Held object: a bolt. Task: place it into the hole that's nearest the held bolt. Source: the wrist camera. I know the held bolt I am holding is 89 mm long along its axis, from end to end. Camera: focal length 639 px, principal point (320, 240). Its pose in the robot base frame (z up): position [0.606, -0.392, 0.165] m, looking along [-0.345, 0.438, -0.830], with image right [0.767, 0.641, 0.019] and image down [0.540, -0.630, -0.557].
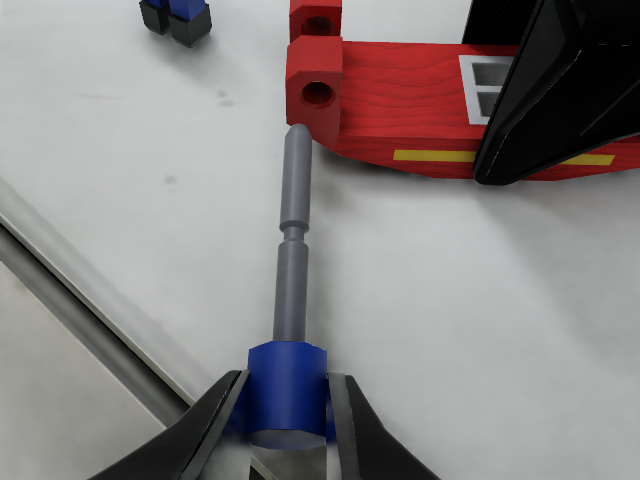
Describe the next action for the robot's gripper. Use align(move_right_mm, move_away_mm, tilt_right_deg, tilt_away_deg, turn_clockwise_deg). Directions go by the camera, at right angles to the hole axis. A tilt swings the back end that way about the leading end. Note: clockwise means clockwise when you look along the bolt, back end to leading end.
align(5.0, -7.3, 1, -2, 0)
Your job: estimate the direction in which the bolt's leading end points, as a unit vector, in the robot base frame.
[-0.63, 0.78, 0.05]
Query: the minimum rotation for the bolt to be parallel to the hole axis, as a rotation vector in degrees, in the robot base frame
[-1, -1, 1]
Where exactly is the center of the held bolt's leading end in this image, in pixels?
(299, 128)
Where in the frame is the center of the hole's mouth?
(318, 29)
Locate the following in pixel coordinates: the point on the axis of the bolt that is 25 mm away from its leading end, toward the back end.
(295, 199)
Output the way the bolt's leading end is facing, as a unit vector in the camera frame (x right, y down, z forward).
[0.02, -0.86, 0.51]
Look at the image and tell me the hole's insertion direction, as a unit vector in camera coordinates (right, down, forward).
[0.01, -0.84, 0.54]
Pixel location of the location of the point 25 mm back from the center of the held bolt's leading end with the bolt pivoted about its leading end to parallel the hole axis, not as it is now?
(296, 197)
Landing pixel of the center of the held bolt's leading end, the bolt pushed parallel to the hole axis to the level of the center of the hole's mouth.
(301, 47)
